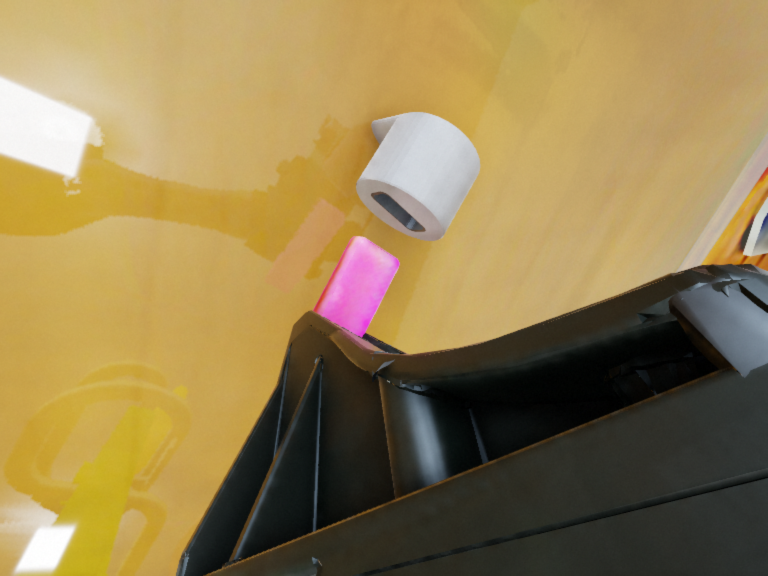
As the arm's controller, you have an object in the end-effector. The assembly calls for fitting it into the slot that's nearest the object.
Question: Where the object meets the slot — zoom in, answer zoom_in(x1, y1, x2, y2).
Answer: zoom_in(300, 150, 510, 360)
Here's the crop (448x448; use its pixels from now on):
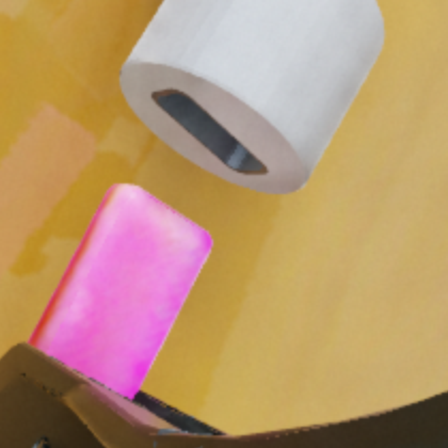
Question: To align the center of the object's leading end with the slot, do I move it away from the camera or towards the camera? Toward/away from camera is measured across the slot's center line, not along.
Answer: Towards
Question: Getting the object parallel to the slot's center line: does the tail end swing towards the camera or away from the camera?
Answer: Towards
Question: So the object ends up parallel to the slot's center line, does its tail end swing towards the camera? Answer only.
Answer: Yes
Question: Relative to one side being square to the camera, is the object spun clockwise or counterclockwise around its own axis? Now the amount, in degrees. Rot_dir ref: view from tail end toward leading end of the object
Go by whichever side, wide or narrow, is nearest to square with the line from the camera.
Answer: Clockwise, 28°
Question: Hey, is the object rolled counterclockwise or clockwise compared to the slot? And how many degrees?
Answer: Clockwise, 2°
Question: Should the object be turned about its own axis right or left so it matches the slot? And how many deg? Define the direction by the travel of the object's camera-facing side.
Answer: Left, 2°
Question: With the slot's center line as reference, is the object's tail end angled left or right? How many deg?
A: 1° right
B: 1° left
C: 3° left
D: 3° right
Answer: D
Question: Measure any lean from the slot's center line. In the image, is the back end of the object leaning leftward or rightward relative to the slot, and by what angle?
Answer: Rightward, 3°
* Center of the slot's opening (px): x=210, y=134
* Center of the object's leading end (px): x=166, y=208
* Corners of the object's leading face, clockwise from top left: x=111, y=178, x=134, y=180, x=220, y=237, x=193, y=231
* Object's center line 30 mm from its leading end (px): x=95, y=344
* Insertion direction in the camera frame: [0.50, -0.86, 0.13]
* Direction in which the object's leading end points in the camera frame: [0.46, -0.89, 0.06]
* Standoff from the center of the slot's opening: 16.4 mm
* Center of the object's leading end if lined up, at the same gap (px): x=168, y=204
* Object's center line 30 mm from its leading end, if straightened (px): x=87, y=340
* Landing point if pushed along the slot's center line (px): x=207, y=139
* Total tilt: 5°
